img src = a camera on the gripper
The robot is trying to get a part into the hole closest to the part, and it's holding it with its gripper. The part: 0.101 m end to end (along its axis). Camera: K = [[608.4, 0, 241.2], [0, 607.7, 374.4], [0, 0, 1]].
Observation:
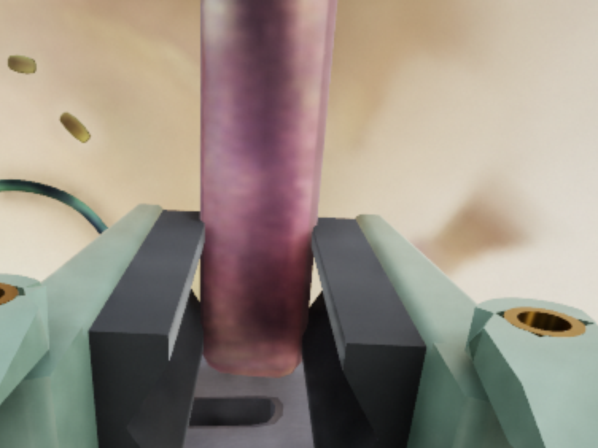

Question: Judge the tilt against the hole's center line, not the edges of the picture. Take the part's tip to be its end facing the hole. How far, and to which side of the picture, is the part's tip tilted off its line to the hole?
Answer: 4° to the left
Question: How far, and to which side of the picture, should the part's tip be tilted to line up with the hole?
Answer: 4° to the right
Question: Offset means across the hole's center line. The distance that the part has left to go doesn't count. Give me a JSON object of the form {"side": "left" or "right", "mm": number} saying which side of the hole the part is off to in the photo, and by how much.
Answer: {"side": "right", "mm": 6.1}
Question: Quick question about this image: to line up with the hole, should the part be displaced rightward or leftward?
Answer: It should be displaced leftward.
